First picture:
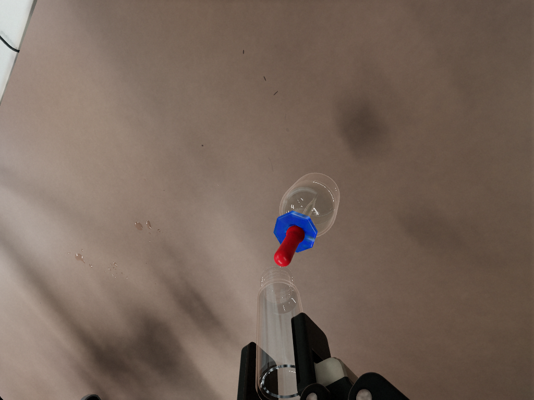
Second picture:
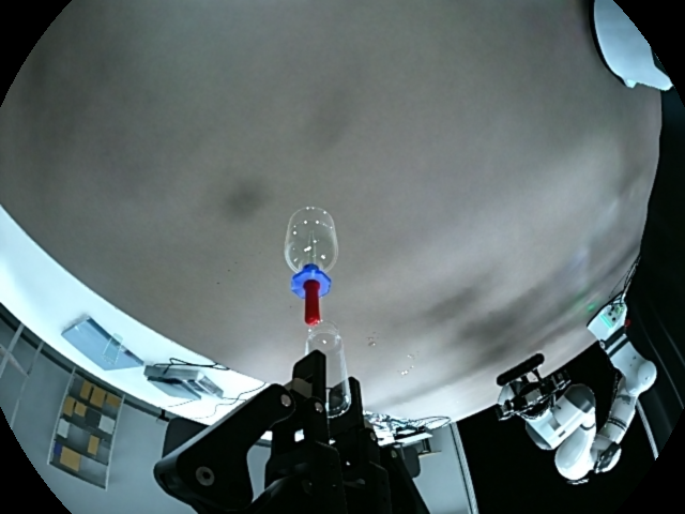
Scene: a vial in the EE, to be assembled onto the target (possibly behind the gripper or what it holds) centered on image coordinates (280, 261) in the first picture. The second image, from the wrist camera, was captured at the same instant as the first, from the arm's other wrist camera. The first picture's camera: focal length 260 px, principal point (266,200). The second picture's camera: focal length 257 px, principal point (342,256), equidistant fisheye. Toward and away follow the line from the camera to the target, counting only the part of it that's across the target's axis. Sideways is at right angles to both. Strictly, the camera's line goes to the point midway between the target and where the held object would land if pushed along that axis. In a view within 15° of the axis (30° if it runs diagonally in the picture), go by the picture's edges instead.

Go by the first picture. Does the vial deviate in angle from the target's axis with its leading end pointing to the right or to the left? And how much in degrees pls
20° left
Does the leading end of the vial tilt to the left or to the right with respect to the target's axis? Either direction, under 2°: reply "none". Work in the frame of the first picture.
left
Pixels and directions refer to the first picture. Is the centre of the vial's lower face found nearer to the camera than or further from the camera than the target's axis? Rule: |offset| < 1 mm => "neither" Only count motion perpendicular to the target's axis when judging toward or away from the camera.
further
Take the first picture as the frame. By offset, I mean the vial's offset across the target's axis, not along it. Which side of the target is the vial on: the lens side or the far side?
the far side
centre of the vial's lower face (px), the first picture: (276,278)
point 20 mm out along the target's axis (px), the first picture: (271,279)
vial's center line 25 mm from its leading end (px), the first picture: (279,305)
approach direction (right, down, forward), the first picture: [0.35, -0.34, 0.87]
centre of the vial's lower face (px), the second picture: (323,330)
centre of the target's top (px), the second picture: (312,323)
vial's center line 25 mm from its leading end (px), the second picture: (324,350)
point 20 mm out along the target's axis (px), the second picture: (312,345)
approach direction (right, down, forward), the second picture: [-0.09, -0.64, 0.76]
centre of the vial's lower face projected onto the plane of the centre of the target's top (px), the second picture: (323,323)
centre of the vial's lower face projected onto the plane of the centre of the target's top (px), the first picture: (279,272)
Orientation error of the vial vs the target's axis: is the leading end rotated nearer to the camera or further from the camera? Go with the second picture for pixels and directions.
further
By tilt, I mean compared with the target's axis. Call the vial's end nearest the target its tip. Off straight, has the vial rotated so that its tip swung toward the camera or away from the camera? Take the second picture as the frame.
Away from the camera
